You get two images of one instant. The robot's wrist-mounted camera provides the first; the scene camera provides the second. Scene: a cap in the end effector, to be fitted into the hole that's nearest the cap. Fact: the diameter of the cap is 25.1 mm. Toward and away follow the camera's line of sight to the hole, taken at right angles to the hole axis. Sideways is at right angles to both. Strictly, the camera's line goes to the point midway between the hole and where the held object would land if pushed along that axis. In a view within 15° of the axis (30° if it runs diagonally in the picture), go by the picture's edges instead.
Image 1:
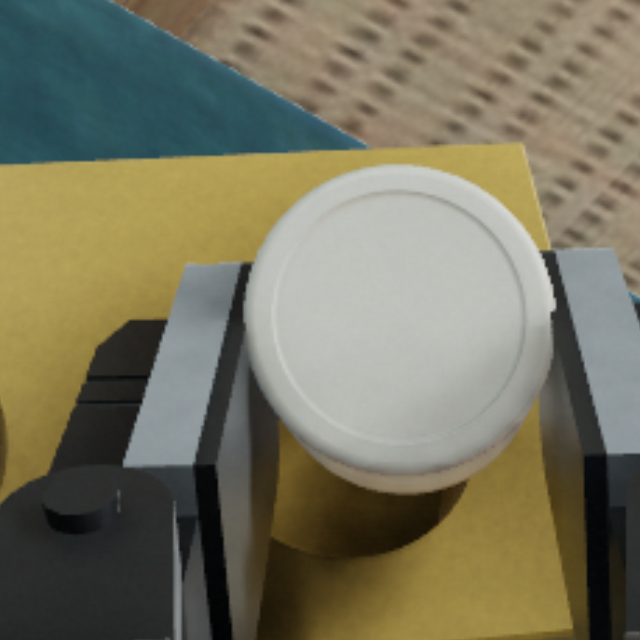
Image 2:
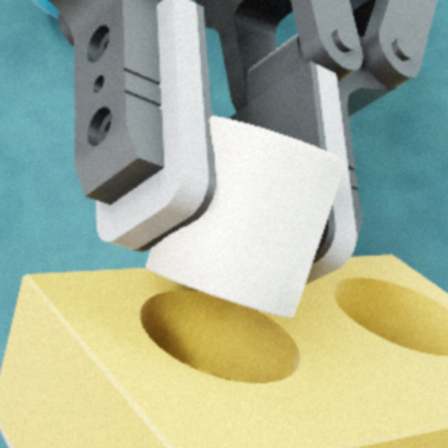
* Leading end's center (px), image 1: (401, 356)
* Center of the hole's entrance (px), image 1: (336, 414)
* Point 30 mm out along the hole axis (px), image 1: (400, 272)
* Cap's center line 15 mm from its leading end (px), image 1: (399, 333)
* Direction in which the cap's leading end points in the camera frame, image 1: [0.11, 0.33, 0.94]
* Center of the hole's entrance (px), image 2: (220, 333)
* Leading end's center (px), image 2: (218, 292)
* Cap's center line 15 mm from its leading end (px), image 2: (248, 203)
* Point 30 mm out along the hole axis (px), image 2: (274, 173)
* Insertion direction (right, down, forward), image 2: [-0.24, 0.88, 0.41]
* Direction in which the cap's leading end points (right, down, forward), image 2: [-0.32, 0.95, 0.04]
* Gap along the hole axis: 9 mm
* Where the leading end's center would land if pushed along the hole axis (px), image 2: (202, 340)
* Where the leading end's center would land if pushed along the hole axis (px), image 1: (381, 397)
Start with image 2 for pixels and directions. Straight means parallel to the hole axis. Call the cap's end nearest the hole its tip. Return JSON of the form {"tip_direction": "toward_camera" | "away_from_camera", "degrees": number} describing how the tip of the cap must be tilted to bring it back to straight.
{"tip_direction": "away_from_camera", "degrees": 22}
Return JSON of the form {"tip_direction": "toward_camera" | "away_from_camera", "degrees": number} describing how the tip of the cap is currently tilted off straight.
{"tip_direction": "toward_camera", "degrees": 22}
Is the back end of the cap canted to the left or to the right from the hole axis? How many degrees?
0 deg
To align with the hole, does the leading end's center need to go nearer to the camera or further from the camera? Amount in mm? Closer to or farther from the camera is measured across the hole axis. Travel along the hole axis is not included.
4 mm further
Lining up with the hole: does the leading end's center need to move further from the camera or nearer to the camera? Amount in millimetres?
4 mm further
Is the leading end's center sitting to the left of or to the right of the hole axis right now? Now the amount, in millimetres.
2 mm left
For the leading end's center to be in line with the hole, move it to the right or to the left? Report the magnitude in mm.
2 mm right
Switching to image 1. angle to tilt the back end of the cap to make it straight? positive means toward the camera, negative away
-22°
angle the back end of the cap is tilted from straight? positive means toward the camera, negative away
+22°
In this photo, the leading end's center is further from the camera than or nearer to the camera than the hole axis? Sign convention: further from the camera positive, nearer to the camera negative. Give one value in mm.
4
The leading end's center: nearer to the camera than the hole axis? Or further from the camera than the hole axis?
Further
